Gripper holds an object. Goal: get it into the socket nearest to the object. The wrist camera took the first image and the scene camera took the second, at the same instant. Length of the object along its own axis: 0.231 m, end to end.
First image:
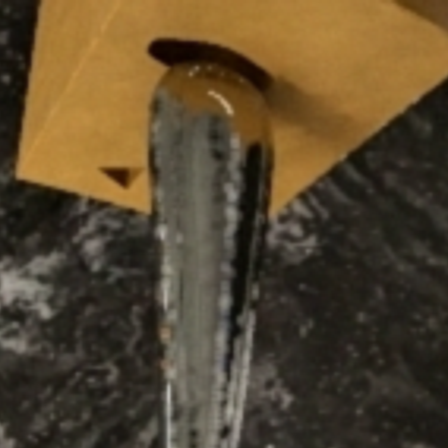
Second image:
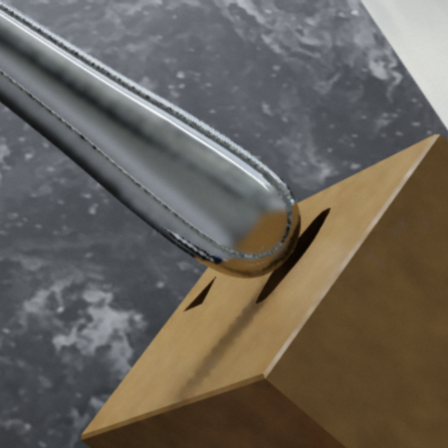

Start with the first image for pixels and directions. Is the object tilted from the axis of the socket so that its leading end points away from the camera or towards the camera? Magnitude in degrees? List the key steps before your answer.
If it were straight, the object would be seen about 48° from end-on
It's seen about 55° from end-on
Its tail end leans 55 - 48 = 7° away from the camera, so its leading end points towards the camera
Final answer: Towards, 7°
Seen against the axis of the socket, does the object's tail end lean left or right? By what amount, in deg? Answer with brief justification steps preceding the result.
Leading end at (212, 67)
50 mm back along its center line: (207, 311)
If it were straight, that would be at (201, 294)
The difference has a component of 7.3 px right
At about 6.42 px/mm, that's 7.3 / 6.42 = 1.1 mm
Its tail end leans asin(1.1 / 50) = 1° that way, so its leading end points left
Final answer: Right, 1°
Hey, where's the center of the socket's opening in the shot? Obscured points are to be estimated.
(211, 64)
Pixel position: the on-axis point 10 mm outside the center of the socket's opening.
(210, 104)
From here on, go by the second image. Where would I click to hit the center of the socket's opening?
(293, 255)
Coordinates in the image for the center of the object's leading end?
(290, 253)
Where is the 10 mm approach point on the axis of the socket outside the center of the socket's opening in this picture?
(251, 217)
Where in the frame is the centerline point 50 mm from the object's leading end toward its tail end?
(51, 84)
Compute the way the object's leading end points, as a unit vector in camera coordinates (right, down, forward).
[0.79, 0.56, 0.24]
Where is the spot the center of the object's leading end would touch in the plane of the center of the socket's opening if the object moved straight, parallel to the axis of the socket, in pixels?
(293, 255)
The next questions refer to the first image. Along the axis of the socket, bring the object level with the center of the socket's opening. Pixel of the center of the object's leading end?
(212, 64)
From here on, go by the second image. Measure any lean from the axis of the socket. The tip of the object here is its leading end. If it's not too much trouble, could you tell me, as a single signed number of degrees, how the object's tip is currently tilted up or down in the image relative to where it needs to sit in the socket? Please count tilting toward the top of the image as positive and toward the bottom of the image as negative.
+6°
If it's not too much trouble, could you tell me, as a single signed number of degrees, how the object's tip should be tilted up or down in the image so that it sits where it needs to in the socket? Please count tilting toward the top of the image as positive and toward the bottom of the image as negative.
-6°
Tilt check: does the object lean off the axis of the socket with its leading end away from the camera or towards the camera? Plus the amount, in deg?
Towards, 4°
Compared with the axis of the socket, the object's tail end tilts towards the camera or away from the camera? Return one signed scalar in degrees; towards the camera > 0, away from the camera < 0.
-4
